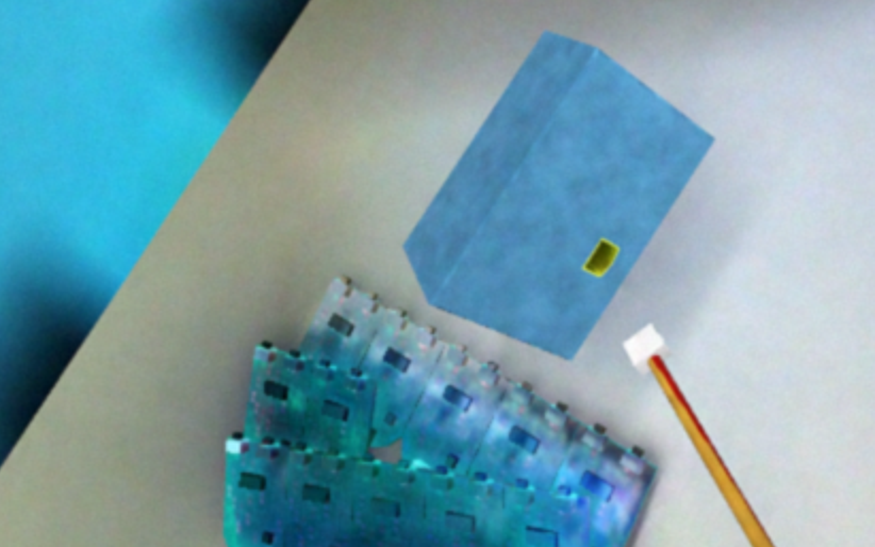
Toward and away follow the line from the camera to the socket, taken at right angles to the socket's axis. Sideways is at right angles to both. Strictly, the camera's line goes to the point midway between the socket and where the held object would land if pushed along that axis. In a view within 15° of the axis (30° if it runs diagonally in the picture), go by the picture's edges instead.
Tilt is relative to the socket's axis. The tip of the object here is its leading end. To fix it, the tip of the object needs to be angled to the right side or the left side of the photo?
It needs to be angled to the left side.

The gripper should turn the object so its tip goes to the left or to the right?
So the tip goes to the left.

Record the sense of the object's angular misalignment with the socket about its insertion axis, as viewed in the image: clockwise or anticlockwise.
clockwise

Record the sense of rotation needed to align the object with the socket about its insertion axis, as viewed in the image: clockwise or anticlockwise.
anticlockwise

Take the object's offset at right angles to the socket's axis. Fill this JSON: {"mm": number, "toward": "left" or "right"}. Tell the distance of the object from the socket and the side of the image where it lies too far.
{"mm": 5.1, "toward": "left"}

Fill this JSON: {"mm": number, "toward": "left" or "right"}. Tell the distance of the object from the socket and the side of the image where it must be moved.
{"mm": 5.1, "toward": "right"}
